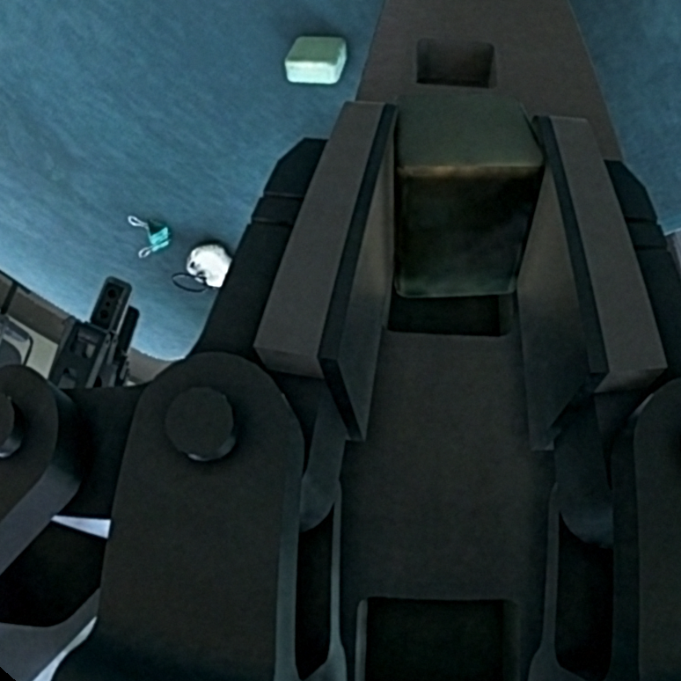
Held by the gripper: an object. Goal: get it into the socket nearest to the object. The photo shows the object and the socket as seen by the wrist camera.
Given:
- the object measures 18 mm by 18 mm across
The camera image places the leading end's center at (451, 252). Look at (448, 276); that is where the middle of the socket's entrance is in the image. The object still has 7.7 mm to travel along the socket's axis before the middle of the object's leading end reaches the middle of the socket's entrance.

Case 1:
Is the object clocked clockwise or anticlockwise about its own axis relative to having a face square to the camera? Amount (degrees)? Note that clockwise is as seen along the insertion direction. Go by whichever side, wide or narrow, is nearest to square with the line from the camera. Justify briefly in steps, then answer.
Across its leading end, its midline runs from (393, 253) to (508, 250)
Square to the camera, that would run from (394, 245) to (509, 258)
So it's rolled about 11° anticlockwise
Final answer: anticlockwise, 11°
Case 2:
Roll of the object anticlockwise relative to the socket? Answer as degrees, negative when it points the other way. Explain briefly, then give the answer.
Across its leading end, its midline runs from (393, 253) to (508, 250)
Matched to the socket, that would run from (393, 248) to (509, 255)
So it's rolled about 7° anticlockwise
Final answer: 7
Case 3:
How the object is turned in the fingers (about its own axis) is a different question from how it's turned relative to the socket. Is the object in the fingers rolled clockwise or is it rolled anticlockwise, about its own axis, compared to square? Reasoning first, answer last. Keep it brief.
Across its leading end, its midline runs from (393, 253) to (508, 250)
Square in the fingers, that would run from (393, 247) to (509, 255)
So it's rolled about 8° anticlockwise
Final answer: anticlockwise
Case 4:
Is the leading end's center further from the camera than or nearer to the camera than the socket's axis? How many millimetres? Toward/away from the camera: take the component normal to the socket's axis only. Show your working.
Leading end at (451, 252), socket at (448, 276)
Gap along the axis ≈ 7.7 mm
Pushed straight in, it lands at (448, 276)
Its miss has a component of 0.4 px further from the camera
Scale that way ≈ 5.16 px/mm
Offset = 0.4 / 5.16 = 0.1 mm
Final answer: further, 0.1 mm
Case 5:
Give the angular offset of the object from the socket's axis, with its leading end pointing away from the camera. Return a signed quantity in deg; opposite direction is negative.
-11
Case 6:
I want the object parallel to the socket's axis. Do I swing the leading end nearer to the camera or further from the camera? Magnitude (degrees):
further, 11°
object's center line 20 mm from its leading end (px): (463, 144)
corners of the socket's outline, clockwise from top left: (391, 221), (508, 228), (514, 337), (379, 330)
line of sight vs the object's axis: 43°
